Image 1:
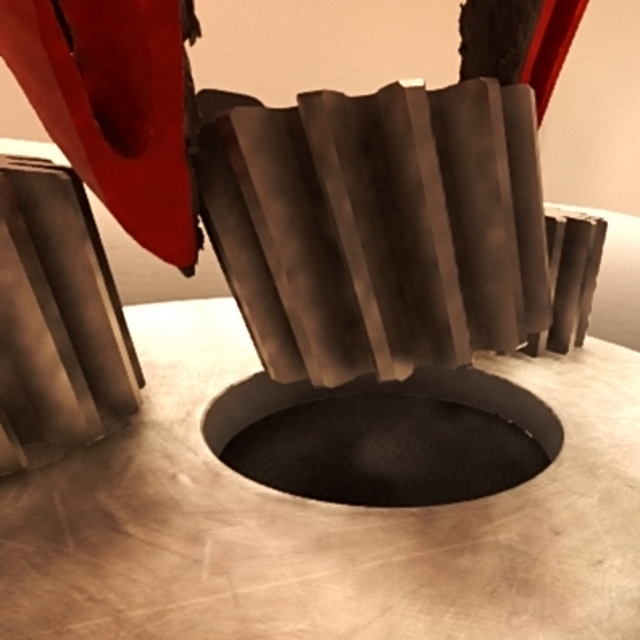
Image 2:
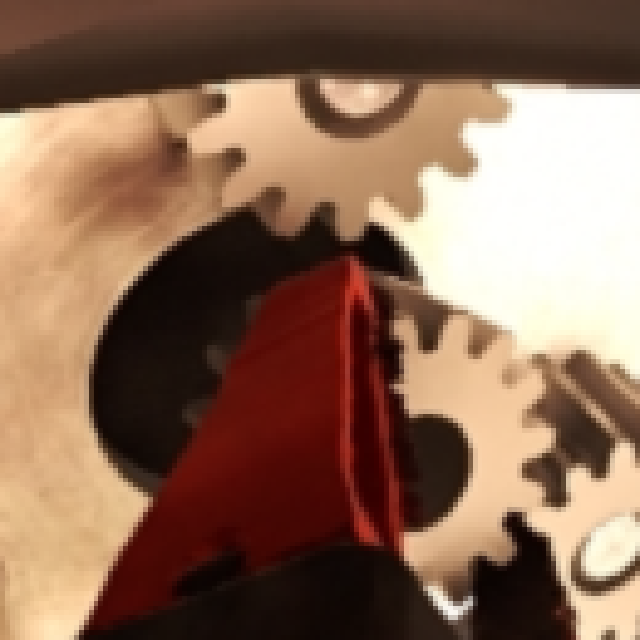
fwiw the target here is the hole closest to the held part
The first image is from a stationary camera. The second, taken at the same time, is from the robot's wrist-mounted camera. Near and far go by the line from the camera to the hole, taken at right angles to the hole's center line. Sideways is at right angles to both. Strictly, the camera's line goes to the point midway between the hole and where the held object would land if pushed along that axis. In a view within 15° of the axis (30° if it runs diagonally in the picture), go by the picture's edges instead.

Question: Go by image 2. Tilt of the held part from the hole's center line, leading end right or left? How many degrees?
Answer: 11° left
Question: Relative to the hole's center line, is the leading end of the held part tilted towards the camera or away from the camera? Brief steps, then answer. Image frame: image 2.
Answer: Leading end at [325, 410]
10 mm back along its center line: [359, 433]
If it were straight, that would be at [353, 450]
The difference has a component of 8.8 px towards the camera
At about 5.52 px/mm, that's 8.8 / 5.52 = 1.6 mm
Its back end leans asin(1.6 / 10) = 9° that way, so its leading end points away from the camera
Final answer: away
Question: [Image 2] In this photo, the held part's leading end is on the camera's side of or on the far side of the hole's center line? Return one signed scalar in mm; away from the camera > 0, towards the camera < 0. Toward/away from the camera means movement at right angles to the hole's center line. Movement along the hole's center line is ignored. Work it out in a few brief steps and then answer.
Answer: Image 2: leading end at [325, 410], hole at [268, 364]
Image 1: leading end at [412, 337], hole at [396, 411]
Let g be the gap along the axis, d the offset away from image 2's camera, and s the offset to the right in image 2
s ≈ 2.9 mm
In image 2 it looks 9.8 mm out along the axis: 0.62 g + 0.79 d - 0.01 s = 9.8
In image 1 it looks 10.8 mm out along the axis: 0.91 g + 0.23 d + 0.33 s = 10.8
Solving: g = 9.6 mm, d = 4.9 mm
Final answer: 4.9
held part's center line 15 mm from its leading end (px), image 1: [385, 221]
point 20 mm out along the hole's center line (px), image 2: [320, 442]
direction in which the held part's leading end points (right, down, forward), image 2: [-0.54, -0.19, 0.82]
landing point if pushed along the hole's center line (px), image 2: [301, 375]
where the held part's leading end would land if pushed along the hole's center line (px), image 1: [412, 398]
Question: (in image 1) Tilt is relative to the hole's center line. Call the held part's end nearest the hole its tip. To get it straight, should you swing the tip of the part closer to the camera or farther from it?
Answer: farther
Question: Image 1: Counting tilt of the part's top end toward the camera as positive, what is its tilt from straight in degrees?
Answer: -4°
